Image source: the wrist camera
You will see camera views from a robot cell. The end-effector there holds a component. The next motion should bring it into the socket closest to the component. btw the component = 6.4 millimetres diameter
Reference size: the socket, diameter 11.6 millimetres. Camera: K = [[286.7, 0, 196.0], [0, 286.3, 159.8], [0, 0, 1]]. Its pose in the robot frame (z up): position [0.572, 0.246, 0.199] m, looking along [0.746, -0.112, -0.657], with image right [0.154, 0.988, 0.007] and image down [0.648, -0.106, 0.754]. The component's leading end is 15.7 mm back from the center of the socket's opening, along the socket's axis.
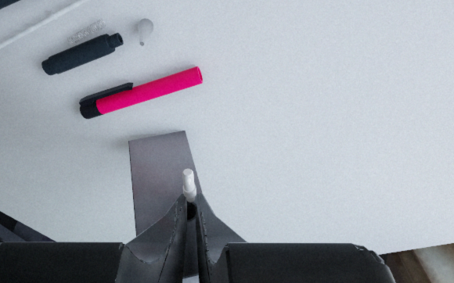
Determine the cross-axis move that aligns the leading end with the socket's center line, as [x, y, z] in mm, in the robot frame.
[-0.4, -3.5, -2.3]
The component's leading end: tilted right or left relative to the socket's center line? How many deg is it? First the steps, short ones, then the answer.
Leading end at (190, 198)
20 mm back along its center line: (187, 174)
If it were straight, that would be at (187, 174)
The difference has a component of 0.1 px right
At about 2.18 px/mm, that's 0.1 / 2.18 = 0.0 mm
Its tail end leans asin(0.0 / 20) = 0° that way
Final answer: 0 deg
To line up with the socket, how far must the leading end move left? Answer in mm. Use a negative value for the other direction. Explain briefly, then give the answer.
Leading end at (190, 198), socket at (186, 211)
Gap along the axis ≈ 15.7 mm
Pushed straight in, it lands at (192, 214)
Its miss has a component of 5.7 px right
Scale that way ≈ 1.8 px/mm
Offset = 5.7 / 1.8 = 3.2 mm
Final answer: 3.2
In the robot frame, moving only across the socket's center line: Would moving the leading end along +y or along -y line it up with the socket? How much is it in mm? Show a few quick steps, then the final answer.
Move right ≈ -3.2 mm, along [0.10, 0.99, -0.13]
Move farther from the camera ≈ 2.7 mm, along [-0.01, -0.13, -0.99]
y: -3.2 × 0.99 + 2.7 × -0.13 = -3.5 mm
Final answer: 3.5 mm -y
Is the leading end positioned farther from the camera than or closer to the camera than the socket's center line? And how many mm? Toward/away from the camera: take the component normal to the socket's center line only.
2.7 mm closer
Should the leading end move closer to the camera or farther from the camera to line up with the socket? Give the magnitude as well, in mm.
2.7 mm farther
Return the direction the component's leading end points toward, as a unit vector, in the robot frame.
[0.99, -0.11, -0.01]
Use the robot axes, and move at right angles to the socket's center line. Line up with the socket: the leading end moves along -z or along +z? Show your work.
Move right ≈ -3.2 mm, along [0.10, 0.99, -0.13]
Move farther from the camera ≈ 2.7 mm, along [-0.01, -0.13, -0.99]
z: -3.2 × -0.13 + 2.7 × -0.99 = -2.3 mm
Final answer: -z
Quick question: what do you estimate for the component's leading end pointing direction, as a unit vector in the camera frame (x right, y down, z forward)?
[0.05, 0.65, 0.76]
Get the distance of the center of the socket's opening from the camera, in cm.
16.3 cm
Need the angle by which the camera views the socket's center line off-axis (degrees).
31
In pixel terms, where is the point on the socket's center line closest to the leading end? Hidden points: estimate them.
(184, 195)
